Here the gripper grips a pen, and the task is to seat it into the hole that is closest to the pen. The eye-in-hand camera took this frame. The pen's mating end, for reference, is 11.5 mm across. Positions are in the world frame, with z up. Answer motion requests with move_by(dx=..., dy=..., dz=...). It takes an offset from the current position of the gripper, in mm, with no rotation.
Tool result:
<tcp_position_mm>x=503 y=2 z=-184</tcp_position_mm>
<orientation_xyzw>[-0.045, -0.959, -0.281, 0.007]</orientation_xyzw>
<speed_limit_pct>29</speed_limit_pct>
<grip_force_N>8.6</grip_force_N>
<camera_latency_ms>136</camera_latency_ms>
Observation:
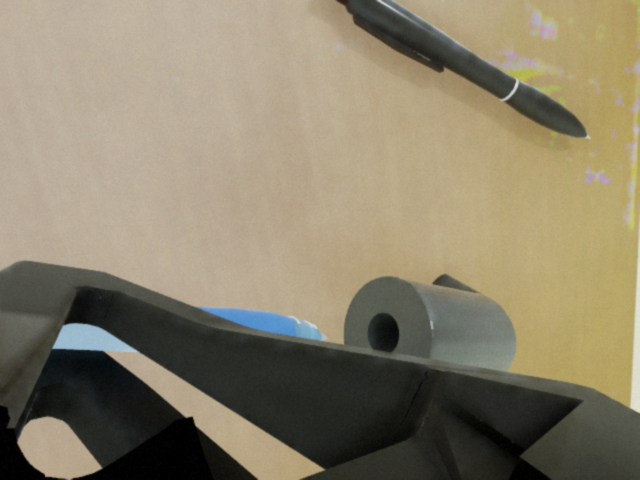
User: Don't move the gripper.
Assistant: move_by(dx=0, dy=0, dz=0)
